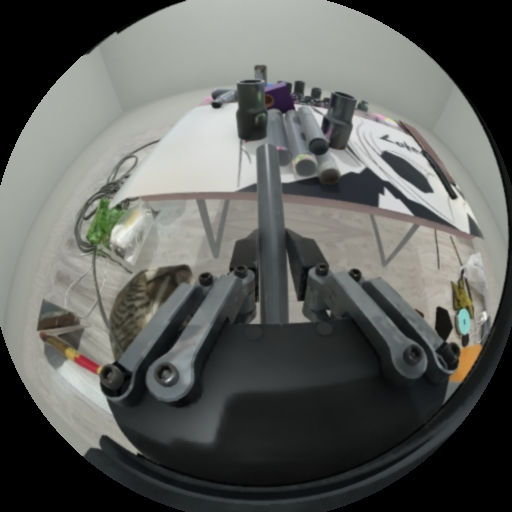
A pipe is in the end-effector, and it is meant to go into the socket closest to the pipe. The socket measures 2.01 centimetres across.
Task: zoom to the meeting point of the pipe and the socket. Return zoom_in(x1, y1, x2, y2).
zoom_in(170, 90, 350, 270)
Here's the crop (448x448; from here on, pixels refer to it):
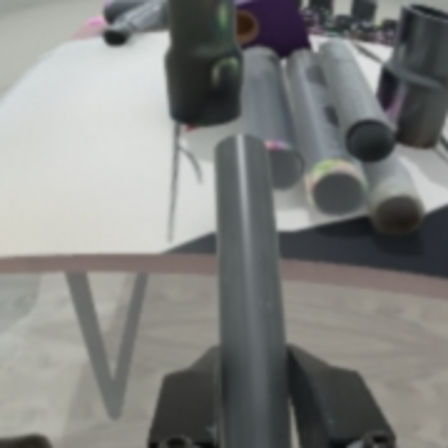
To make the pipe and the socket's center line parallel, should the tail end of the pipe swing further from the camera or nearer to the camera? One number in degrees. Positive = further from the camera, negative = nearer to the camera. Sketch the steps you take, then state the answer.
Leading end at [241, 152]
50 mm back along its center line: [248, 270]
If it were straight, that would be at [241, 245]
The difference has a component of 28.8 px further from the camera
At about 2.35 px/mm, that's 28.8 / 2.35 = 12.3 mm
Its tail end leans asin(12.3 / 50) = 14° that way, so its leading end points nearer to the camera
Final answer: -14
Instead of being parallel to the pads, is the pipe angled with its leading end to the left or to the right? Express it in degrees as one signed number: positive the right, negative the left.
0
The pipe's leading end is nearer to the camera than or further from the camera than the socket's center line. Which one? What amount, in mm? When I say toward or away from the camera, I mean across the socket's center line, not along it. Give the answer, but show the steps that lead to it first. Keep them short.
Leading end at [241, 152], socket at [238, 27]
Gap along the axis ≈ 159.1 mm
Pushed straight in, it lands at [239, 28]
Its miss has a component of 1.5 px further from the camera
Scale that way ≈ 1.38 px/mm
Offset = 1.5 / 1.38 = 1.1 mm
Final answer: Further, 1.1 mm
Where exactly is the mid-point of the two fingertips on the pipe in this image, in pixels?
[252, 352]
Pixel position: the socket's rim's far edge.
[239, 41]
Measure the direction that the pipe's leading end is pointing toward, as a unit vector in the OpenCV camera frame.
[-0.02, -0.98, 0.19]
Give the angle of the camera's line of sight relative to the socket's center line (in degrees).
16°
